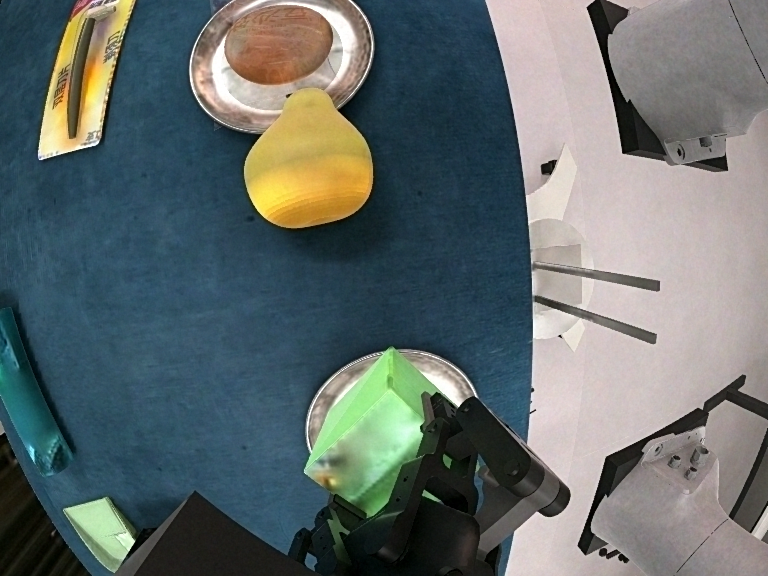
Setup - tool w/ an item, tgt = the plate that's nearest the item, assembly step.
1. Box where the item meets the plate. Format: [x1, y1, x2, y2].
[230, 146, 660, 576]
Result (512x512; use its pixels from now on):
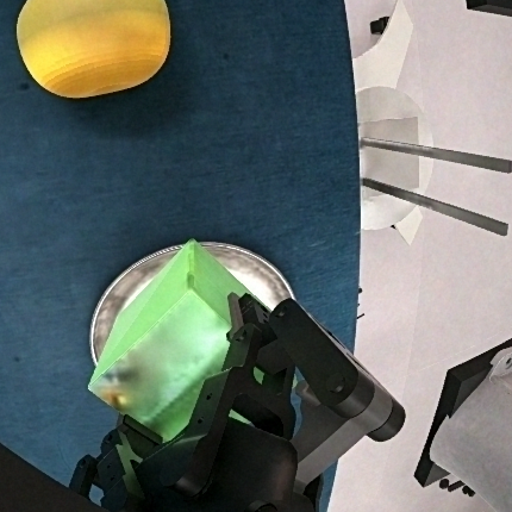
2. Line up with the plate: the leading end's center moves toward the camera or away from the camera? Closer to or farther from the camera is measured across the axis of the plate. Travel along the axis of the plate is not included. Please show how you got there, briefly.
Leading end at (195, 315), plate at (198, 342)
Gap along the axis ≈ 16.3 mm
Pushed straight in, it lands at (191, 303)
Its miss has a component of 39.7 px toward the camera
Scale that way ≈ 1.34 px/mm
Offset = 39.7 / 1.34 = 29.6 mm
So: away
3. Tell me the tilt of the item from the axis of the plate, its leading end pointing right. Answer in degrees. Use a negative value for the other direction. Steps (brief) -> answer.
Leading end at (195, 315)
50 mm back along its center line: (197, 365)
If it were straight, that would be at (212, 364)
The difference has a component of 14.5 px left
At about 2.14 px/mm, that's 14.5 / 2.14 = 6.8 mm
Its rear end leans asin(6.8 / 50) = 8° that way, so its leading end points right
So: +8
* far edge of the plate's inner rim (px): (221, 412)
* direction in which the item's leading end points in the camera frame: [0.01, -0.15, 0.99]
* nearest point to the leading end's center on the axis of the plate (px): (202, 356)
